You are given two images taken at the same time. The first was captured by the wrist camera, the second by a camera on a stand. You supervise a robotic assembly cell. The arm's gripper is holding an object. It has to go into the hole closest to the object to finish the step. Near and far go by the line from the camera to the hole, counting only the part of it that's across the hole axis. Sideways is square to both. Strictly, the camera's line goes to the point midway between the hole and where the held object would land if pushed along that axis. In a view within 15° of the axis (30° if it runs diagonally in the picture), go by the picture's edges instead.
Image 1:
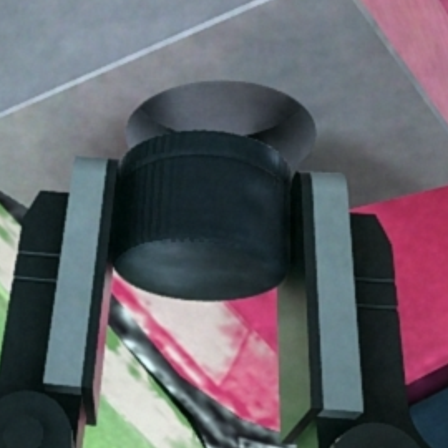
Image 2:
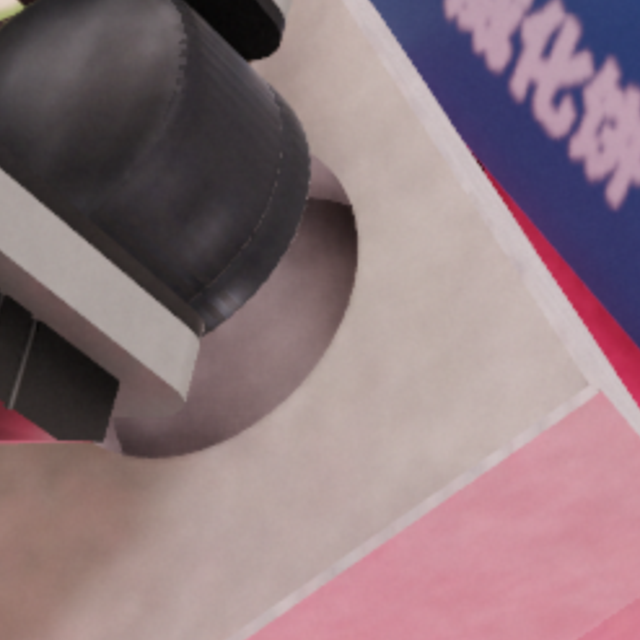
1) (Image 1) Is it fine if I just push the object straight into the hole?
Not yet. Tilt the object's rear end 3.0° toward the camera, pivoting on its leading end. Shift the object 0.0024 m right and 0.0022 m away from the camera. Then push it straight in.
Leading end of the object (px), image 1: (203, 172)
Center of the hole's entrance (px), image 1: (219, 138)
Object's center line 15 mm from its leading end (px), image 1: (200, 256)
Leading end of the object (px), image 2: (174, 220)
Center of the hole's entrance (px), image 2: (196, 291)
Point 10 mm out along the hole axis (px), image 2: (136, 237)
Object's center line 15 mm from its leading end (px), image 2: (69, 129)
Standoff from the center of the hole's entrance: 0.0081 m
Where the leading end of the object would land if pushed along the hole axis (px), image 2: (221, 265)
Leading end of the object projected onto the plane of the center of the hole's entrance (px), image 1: (205, 131)
